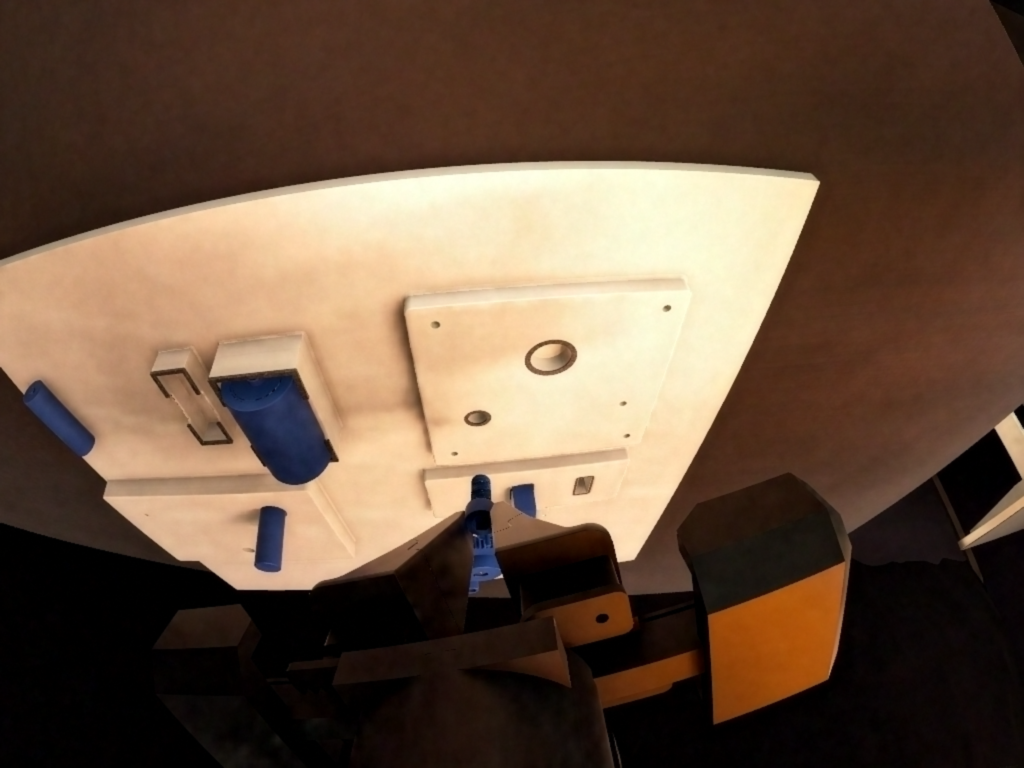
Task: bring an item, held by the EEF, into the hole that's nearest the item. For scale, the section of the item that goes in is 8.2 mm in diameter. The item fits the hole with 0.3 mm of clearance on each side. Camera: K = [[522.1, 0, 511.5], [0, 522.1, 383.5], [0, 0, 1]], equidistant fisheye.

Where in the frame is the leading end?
[480, 481]

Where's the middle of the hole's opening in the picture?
[477, 418]

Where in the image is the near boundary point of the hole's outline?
[477, 412]

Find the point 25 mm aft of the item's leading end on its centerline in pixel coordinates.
[480, 518]

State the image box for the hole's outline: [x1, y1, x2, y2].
[468, 412, 487, 424]

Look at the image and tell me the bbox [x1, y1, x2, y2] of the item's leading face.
[471, 473, 490, 489]

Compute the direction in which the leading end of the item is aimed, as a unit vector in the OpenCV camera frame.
[-0.05, -0.40, 0.91]

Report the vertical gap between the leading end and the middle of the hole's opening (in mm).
34.4 mm

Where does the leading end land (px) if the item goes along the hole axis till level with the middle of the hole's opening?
[474, 415]

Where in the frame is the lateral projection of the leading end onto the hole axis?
[484, 483]

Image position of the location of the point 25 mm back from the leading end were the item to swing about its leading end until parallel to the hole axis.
[486, 535]

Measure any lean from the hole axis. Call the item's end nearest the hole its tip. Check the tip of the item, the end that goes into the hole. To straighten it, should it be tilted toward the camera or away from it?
Toward the camera

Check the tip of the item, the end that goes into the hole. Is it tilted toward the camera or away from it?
Away from it

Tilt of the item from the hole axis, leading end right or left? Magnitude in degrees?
Right, 3°

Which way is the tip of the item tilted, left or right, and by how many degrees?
Right, 3 degrees

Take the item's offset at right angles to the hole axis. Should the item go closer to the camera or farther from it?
Farther

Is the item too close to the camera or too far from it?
Too close

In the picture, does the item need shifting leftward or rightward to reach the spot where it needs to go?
It needs shifting rightward.

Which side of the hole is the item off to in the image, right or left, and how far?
Left, 1.5 mm
